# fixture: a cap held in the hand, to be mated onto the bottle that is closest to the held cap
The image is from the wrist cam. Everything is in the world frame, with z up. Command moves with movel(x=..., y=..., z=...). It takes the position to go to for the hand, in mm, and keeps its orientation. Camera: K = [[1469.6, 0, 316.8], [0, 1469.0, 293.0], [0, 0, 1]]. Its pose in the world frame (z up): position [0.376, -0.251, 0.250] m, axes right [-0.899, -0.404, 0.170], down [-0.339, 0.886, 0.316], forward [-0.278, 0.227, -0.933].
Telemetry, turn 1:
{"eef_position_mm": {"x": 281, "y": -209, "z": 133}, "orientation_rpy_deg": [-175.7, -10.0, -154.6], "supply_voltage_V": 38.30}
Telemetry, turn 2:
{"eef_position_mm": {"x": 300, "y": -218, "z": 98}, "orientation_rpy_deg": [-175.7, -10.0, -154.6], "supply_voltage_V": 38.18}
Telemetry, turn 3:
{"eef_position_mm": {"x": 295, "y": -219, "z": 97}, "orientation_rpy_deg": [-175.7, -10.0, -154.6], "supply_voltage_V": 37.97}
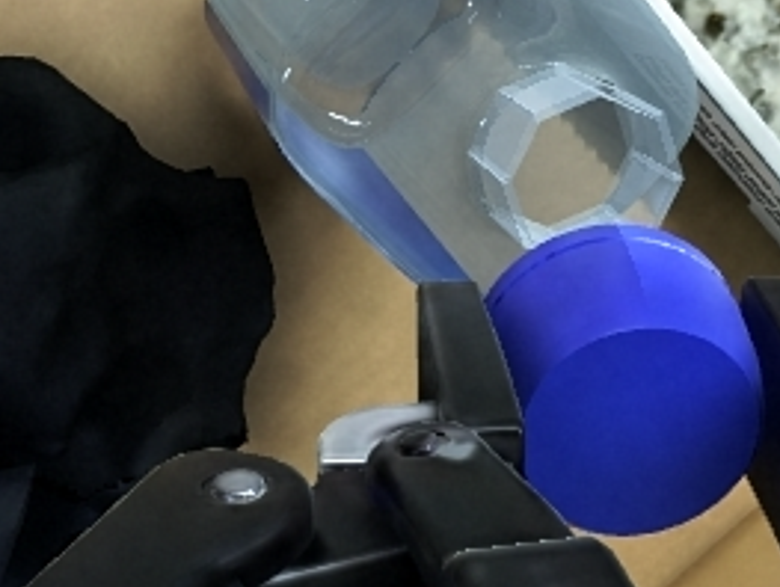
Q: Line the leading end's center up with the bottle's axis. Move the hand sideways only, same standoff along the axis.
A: movel(x=291, y=-234, z=97)

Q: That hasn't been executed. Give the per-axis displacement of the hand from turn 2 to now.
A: {"x": -5, "y": -1, "z": -1}

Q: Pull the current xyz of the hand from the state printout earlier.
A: {"x": 295, "y": -219, "z": 97}

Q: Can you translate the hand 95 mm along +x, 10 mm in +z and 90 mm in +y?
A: movel(x=390, y=-129, z=107)

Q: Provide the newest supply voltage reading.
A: 37.97 V
